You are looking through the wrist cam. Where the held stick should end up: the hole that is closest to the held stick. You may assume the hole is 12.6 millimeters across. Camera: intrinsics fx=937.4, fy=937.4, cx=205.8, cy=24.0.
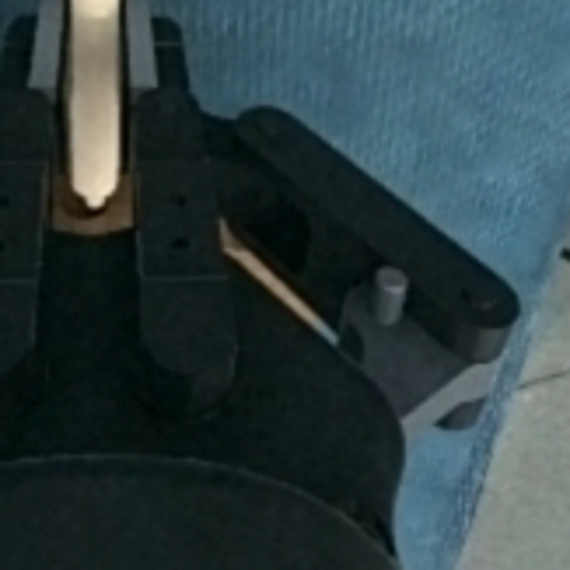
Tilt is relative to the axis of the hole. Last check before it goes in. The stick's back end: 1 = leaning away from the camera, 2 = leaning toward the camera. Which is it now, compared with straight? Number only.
2
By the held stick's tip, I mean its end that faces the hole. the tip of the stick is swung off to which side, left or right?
right
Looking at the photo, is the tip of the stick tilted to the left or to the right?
To the right.
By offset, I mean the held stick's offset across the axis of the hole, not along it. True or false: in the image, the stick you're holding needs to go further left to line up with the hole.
True
